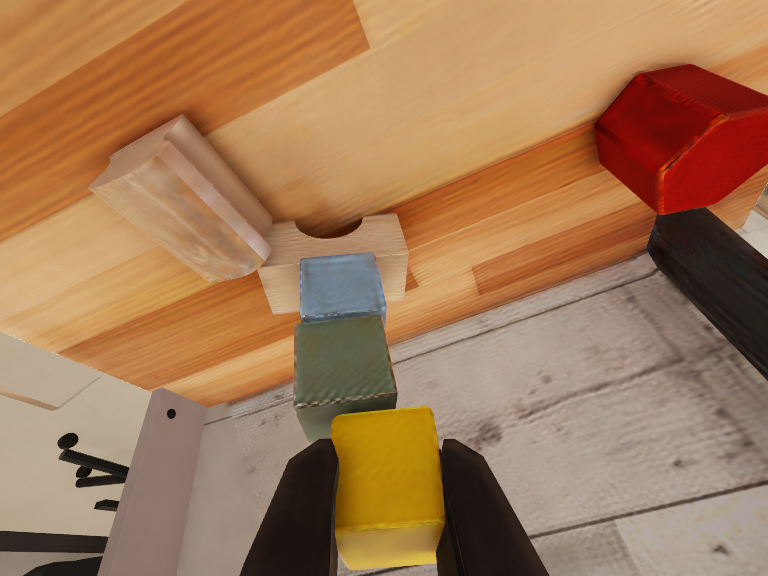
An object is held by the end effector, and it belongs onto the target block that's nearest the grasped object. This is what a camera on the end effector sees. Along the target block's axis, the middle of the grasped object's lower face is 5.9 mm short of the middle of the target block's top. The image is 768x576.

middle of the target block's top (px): (349, 420)
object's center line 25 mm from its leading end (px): (391, 529)
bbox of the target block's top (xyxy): [292, 392, 398, 444]
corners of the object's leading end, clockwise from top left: (332, 413), (431, 403), (433, 454), (349, 462)
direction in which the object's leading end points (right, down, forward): [-0.04, -0.61, 0.79]
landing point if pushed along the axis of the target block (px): (384, 417)
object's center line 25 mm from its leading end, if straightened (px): (402, 532)
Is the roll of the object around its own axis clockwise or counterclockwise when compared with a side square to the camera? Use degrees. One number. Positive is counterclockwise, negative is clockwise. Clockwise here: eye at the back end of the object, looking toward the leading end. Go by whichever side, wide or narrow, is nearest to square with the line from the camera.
5
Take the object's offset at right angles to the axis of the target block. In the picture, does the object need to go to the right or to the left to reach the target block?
It needs to go to the left.
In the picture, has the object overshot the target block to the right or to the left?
It has overshot to the right.
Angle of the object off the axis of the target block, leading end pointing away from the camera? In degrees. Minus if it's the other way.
11
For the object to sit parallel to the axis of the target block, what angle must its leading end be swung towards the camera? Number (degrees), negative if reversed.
11
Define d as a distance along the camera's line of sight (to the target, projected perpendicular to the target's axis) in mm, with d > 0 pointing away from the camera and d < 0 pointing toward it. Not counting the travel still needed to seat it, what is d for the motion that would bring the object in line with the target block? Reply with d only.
-1.7
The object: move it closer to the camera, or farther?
Closer
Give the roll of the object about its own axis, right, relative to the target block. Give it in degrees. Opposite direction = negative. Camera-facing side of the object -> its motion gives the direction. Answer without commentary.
-7
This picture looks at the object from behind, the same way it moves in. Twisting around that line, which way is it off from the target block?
Counterclockwise.
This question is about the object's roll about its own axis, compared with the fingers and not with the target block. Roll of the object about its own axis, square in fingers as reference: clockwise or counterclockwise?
counterclockwise
